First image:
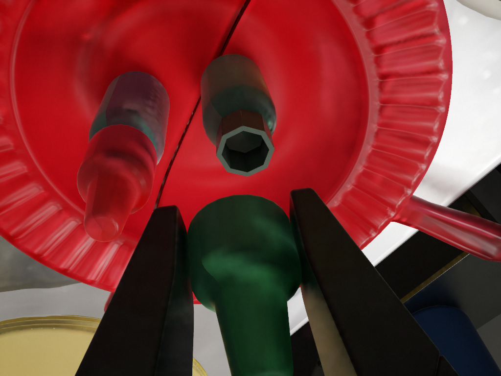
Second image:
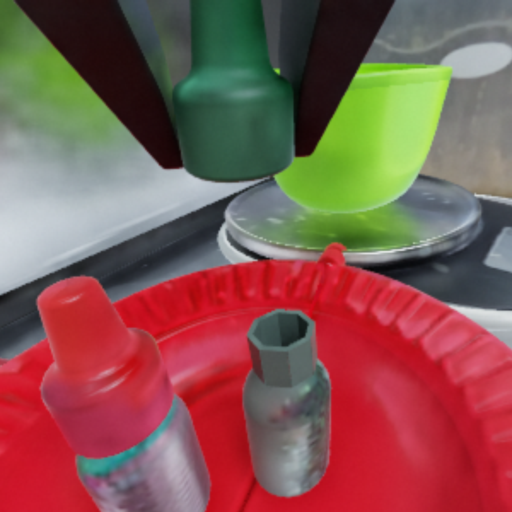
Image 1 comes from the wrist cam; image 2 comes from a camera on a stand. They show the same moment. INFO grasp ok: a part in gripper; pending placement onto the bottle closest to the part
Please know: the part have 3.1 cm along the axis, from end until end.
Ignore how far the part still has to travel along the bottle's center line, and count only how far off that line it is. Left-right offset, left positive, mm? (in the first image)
3.2 mm
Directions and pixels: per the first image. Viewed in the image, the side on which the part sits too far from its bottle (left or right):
Left
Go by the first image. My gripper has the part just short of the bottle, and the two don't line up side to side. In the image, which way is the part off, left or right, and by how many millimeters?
Left, 3.2 mm
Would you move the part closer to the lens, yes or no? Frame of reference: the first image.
No
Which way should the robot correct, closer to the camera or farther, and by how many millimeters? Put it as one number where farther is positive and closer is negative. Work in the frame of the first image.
+3.7 mm
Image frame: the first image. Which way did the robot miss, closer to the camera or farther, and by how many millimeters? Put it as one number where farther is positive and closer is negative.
-3.7 mm
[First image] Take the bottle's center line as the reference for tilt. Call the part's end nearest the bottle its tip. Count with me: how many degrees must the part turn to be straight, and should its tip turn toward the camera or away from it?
6.5 degrees, away from the camera.
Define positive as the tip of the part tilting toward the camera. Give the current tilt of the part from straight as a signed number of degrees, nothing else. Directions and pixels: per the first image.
6.5
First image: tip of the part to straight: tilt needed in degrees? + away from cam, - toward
+6.5°
